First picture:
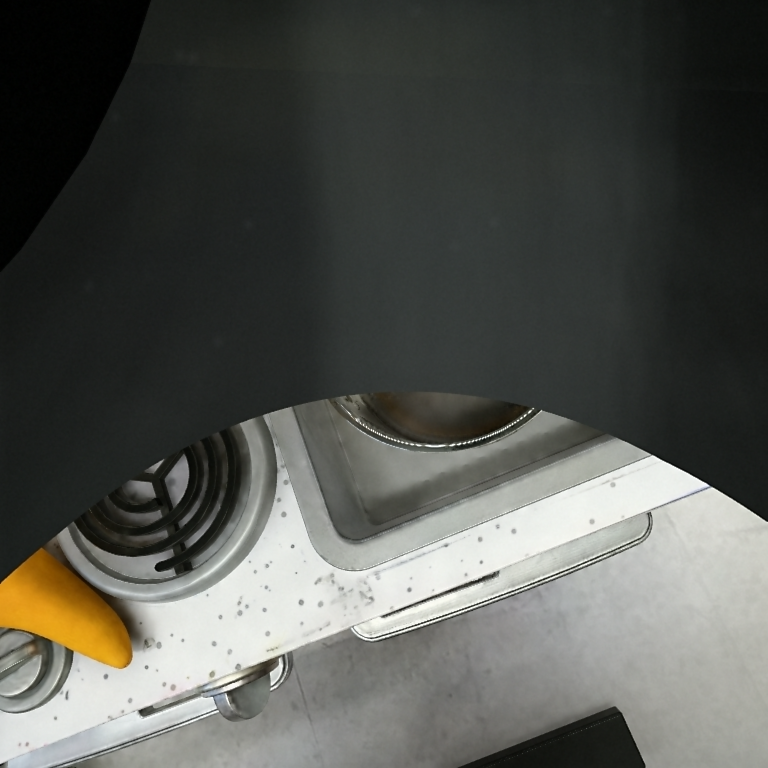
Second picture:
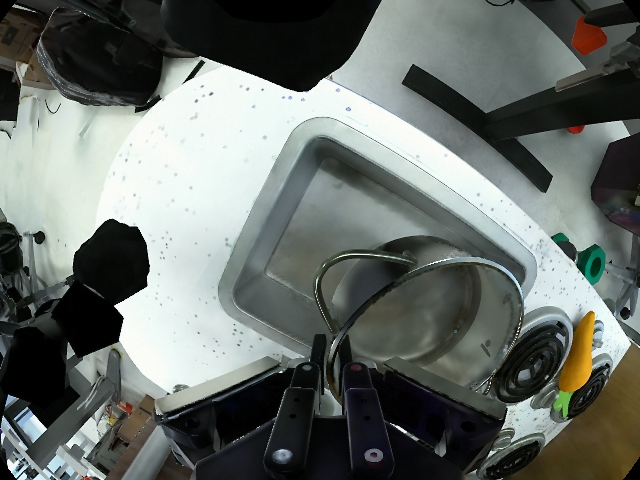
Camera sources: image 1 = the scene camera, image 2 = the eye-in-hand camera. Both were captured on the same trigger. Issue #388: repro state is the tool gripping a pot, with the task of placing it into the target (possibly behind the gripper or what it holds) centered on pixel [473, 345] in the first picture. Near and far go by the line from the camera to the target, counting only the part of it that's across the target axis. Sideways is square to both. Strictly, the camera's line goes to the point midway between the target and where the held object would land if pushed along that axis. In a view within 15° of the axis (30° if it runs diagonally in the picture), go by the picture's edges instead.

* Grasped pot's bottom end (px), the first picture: (456, 347)
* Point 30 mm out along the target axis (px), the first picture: (475, 327)
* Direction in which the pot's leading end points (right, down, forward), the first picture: [0.27, 0.21, 0.94]
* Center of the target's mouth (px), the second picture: (389, 292)
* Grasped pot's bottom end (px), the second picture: (405, 305)
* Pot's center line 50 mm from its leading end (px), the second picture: (430, 348)
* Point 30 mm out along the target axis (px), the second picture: (396, 310)
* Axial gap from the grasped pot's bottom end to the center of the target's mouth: 1.37 cm
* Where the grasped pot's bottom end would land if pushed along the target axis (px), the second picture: (402, 297)
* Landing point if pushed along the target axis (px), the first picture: (455, 355)

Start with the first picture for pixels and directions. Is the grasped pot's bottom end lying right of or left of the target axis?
Left

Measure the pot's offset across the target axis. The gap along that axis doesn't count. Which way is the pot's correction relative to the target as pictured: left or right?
Right

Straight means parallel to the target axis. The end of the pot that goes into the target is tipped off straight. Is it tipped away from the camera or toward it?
away

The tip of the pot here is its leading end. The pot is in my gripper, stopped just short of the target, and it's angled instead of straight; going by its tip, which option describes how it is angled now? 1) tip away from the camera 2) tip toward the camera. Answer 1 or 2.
1

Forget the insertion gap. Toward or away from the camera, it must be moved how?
Away from the camera

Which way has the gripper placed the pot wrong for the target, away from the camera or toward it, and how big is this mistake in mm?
Toward the camera, 6.5 mm.

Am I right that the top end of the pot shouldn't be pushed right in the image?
No

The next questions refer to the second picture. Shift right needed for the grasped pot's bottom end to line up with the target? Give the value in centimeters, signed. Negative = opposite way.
-0.76
